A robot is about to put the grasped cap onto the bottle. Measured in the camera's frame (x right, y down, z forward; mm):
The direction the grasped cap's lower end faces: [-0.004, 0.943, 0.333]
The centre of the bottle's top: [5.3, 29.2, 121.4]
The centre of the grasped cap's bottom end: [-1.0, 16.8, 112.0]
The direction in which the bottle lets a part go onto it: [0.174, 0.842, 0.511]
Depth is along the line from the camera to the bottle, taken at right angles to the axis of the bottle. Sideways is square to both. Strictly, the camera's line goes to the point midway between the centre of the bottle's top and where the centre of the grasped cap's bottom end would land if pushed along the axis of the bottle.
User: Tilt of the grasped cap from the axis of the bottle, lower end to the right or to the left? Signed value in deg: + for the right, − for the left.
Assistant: -12
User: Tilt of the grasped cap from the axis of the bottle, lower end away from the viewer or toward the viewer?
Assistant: Toward
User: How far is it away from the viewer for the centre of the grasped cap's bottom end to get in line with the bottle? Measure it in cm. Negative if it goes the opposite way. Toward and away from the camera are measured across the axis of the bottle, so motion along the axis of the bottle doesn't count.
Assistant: 0.11
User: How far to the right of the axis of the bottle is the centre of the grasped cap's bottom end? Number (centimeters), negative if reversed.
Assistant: -0.37
